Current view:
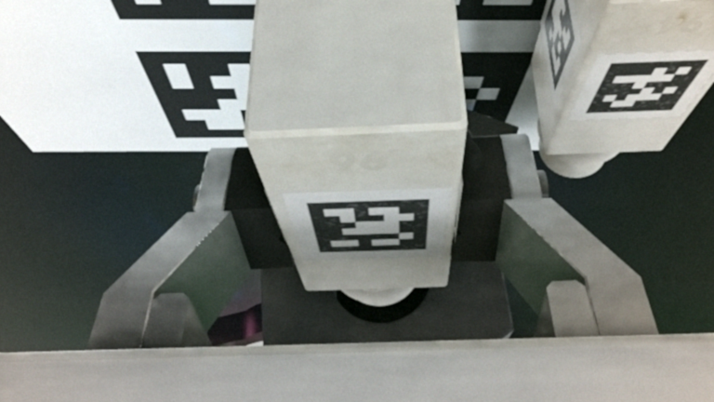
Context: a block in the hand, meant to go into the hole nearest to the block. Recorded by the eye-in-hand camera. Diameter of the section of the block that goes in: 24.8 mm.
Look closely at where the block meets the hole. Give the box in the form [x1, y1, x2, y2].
[180, 30, 550, 400]
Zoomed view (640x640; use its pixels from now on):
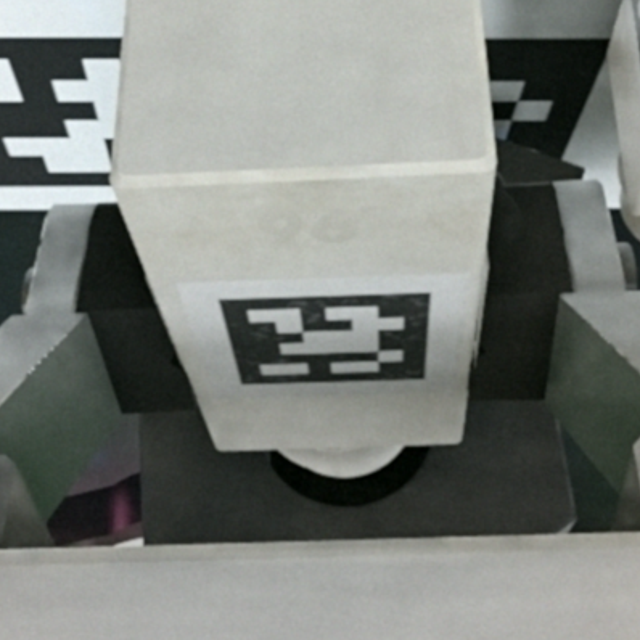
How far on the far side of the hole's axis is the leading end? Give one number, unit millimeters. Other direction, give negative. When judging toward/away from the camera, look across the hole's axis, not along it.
0
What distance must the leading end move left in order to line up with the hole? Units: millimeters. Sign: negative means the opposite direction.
0
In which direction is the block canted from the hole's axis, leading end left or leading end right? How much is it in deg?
0 degrees
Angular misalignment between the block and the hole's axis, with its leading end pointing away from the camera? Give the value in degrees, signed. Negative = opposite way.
-5
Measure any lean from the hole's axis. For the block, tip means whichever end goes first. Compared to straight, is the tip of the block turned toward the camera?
Yes
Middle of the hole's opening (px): (346, 420)
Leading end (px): (345, 413)
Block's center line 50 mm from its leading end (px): (324, 238)
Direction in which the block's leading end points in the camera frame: [0.07, 0.47, 0.88]
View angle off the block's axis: 22 degrees
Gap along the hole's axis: 3 mm
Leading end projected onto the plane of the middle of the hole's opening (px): (345, 419)
